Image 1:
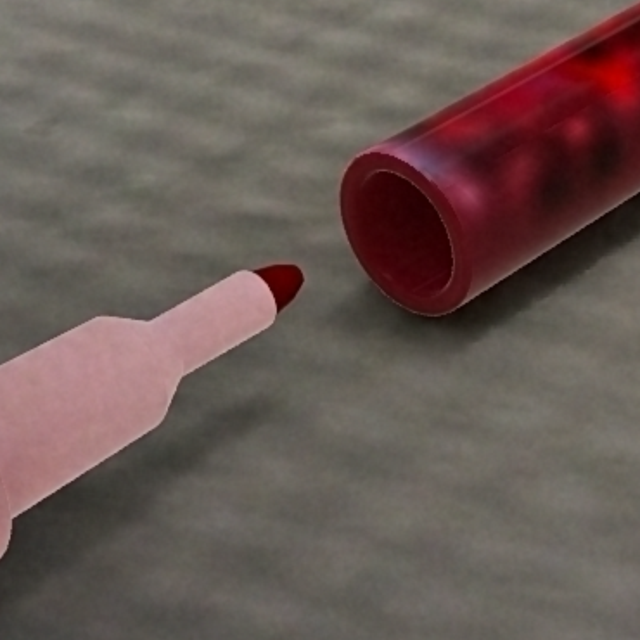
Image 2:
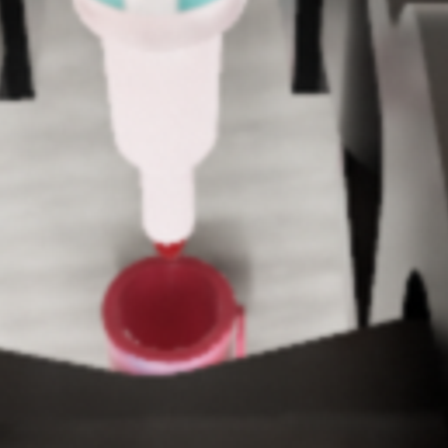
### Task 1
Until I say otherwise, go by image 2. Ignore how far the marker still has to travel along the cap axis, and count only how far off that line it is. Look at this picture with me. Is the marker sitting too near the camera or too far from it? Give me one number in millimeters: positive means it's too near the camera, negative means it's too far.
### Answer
+1.7 mm

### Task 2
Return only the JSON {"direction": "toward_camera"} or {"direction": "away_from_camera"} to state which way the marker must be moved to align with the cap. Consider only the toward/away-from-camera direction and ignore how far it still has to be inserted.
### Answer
{"direction": "away_from_camera"}
